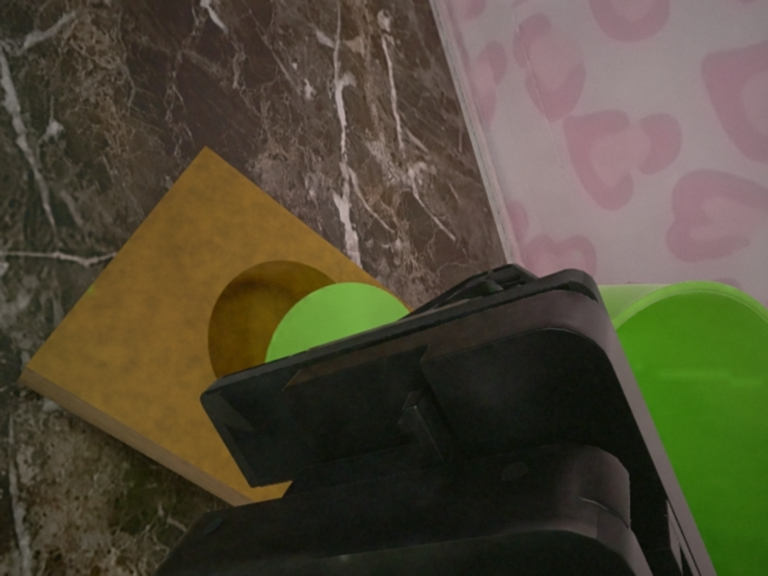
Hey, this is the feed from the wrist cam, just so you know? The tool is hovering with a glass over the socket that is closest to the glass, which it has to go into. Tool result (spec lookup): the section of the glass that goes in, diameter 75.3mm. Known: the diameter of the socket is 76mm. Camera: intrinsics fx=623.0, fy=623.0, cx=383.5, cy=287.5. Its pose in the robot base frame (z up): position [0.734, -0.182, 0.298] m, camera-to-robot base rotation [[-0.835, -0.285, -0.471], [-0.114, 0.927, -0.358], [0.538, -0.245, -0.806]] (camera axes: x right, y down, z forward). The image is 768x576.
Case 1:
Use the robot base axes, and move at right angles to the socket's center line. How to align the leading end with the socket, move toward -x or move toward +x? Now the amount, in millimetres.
19.9 mm +x
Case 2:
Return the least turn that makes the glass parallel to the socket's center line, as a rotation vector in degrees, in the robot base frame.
[17, -2, 0]
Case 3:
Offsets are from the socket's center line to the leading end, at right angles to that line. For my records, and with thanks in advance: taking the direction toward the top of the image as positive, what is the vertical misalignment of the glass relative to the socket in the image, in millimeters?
-19.8 mm
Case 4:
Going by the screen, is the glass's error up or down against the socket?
The error is down on the screen.
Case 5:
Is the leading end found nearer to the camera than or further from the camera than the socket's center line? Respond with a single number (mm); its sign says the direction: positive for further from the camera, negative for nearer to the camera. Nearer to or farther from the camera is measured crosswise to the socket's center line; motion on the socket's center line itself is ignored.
11.4
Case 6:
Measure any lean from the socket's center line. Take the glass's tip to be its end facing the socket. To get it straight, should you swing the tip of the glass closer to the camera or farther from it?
closer
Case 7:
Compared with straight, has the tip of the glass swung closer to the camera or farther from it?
farther
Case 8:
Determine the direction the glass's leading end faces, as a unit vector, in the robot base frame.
[-0.03, -0.29, -0.96]
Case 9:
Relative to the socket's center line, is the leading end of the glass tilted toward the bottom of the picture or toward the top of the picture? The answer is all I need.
Up
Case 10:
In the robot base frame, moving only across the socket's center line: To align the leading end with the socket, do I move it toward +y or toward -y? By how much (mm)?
11.2 mm -y
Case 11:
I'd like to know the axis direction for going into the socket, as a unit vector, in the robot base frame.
[0.00, 0.00, -1.00]
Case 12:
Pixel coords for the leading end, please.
(349, 370)
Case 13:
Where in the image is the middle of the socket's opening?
(291, 341)
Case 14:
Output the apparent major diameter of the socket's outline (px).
170
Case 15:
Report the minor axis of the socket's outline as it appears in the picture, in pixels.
154
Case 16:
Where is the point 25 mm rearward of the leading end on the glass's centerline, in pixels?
(375, 379)
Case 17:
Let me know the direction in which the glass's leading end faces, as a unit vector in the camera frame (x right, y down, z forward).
[-0.46, -0.03, 0.89]
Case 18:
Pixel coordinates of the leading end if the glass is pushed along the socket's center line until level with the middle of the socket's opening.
(327, 376)
